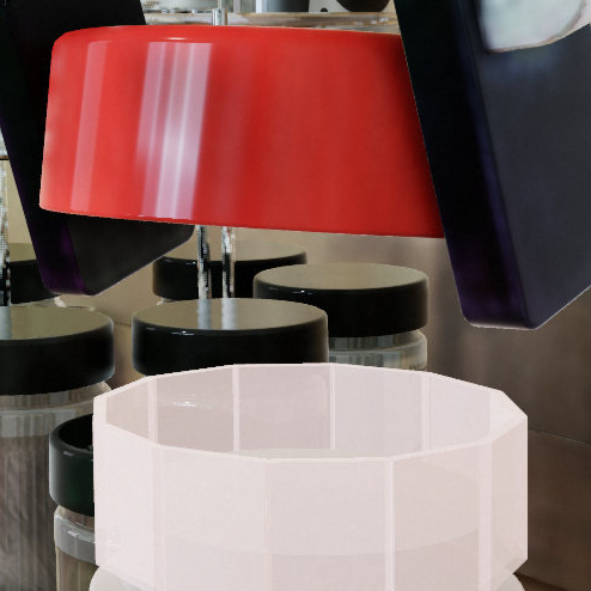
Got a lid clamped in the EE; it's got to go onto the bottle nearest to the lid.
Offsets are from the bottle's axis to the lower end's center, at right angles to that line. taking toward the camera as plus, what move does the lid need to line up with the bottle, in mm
-3.7 mm
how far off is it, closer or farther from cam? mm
closer, 3.7 mm
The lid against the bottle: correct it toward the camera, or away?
away
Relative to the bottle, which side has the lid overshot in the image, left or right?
Left
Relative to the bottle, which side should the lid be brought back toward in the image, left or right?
Right
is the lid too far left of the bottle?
yes
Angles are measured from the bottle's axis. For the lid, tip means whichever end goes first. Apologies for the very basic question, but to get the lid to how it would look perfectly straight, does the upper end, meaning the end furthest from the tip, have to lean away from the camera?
No
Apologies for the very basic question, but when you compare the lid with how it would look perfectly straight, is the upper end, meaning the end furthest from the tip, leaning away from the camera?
Yes
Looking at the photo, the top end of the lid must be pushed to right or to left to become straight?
left
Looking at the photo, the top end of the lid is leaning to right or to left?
right
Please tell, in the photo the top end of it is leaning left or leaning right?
right
